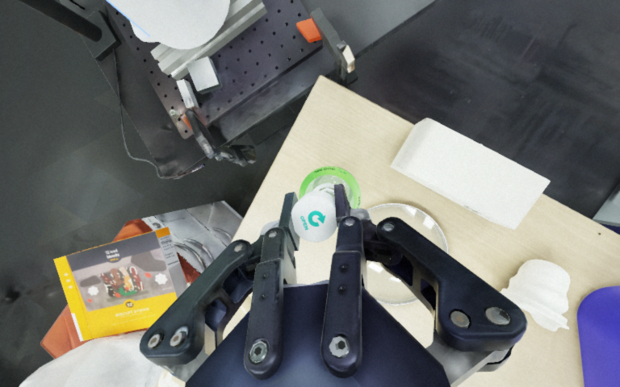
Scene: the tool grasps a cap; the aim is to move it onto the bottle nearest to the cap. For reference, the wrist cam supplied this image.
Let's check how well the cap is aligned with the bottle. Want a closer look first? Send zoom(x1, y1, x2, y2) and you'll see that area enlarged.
zoom(260, 160, 360, 260)
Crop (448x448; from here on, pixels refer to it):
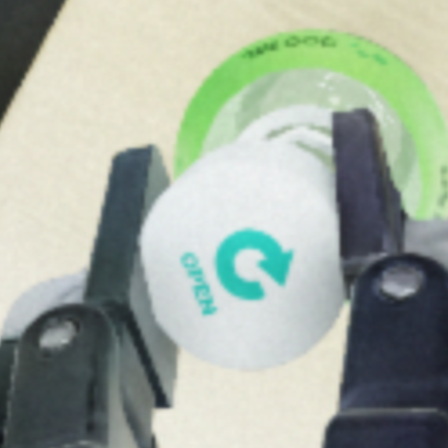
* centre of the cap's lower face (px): [260, 233]
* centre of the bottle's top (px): [298, 202]
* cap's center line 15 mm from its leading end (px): [247, 256]
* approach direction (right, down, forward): [0.13, -0.08, 0.99]
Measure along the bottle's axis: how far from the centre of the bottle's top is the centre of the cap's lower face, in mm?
Can't tell exactly from nearly end-on: probably 12 to 31 mm. A look from the side would help.
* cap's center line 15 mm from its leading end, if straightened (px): [249, 251]
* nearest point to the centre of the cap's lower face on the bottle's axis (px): [290, 221]
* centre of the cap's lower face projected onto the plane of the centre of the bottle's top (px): [272, 213]
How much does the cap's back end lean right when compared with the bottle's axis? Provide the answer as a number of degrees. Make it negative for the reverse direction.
-1
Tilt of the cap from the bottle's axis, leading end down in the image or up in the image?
up
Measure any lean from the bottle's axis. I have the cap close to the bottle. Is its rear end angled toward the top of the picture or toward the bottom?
Bottom
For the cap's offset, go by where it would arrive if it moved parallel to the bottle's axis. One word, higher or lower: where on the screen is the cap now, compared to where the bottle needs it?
lower
